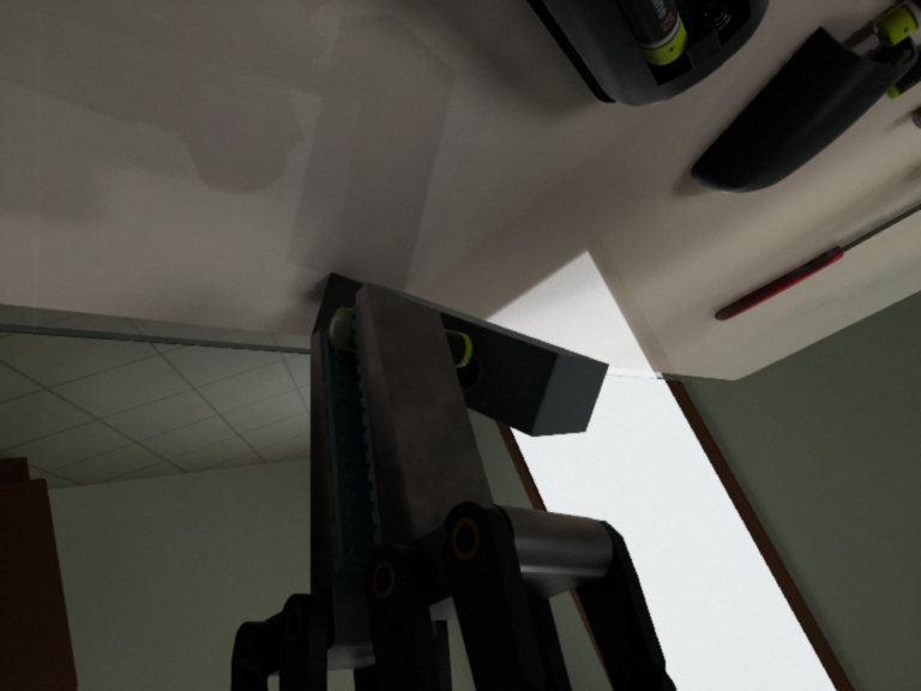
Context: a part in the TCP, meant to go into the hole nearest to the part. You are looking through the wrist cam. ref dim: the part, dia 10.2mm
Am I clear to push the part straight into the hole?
No. Swing the part's tail end 12 degrees closer to the camera, pivoting on its leading end. Shift the part 0.0060 m down in the image. Then guide it straight in.
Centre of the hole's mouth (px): (463, 371)
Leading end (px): (460, 350)
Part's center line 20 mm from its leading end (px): (410, 341)
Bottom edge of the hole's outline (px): (461, 389)
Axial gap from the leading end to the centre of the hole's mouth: 0.0033 m
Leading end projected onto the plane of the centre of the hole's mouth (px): (466, 351)
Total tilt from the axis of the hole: 12 degrees
